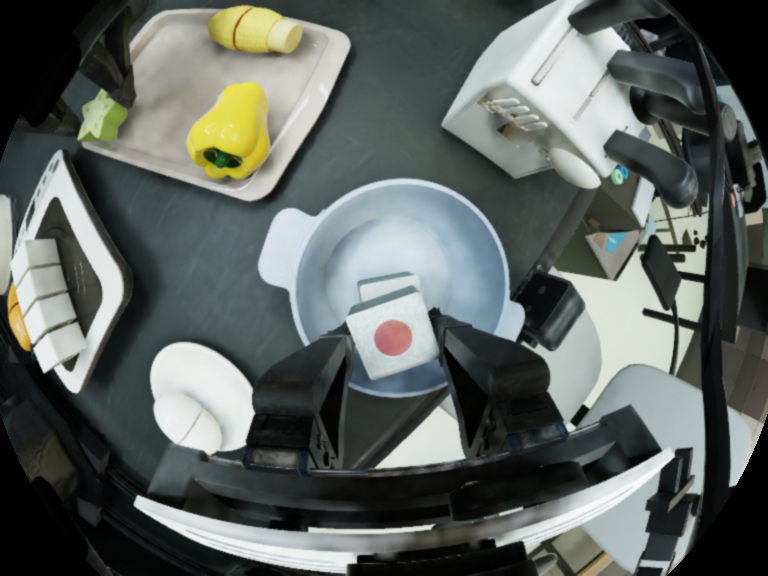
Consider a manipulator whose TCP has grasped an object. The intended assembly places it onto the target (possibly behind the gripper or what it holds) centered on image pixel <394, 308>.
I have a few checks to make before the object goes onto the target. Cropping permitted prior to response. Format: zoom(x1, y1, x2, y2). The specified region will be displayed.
zoom(310, 250, 460, 400)
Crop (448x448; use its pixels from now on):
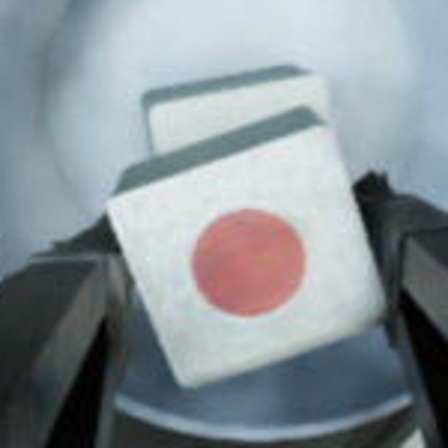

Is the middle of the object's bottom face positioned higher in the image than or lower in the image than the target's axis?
Lower

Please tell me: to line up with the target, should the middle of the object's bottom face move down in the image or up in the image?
Up

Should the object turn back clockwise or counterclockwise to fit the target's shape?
clockwise

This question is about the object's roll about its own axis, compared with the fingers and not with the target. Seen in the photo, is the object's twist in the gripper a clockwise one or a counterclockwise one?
It's a counterclockwise twist.

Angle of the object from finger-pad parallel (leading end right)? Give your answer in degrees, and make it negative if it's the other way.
0

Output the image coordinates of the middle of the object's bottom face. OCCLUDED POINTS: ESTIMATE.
(246, 225)

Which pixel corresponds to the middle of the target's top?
(251, 174)

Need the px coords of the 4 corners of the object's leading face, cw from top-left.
(116, 169), (311, 100), (369, 276), (184, 339)

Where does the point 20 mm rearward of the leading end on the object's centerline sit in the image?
(251, 260)

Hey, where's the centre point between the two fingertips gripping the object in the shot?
(241, 213)

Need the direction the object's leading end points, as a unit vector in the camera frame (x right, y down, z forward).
[-0.02, -0.16, 0.99]

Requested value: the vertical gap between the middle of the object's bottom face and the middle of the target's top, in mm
17 mm

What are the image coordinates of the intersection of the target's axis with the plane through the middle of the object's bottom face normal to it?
(270, 195)

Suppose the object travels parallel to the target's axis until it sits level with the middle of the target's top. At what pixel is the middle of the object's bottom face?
(229, 201)
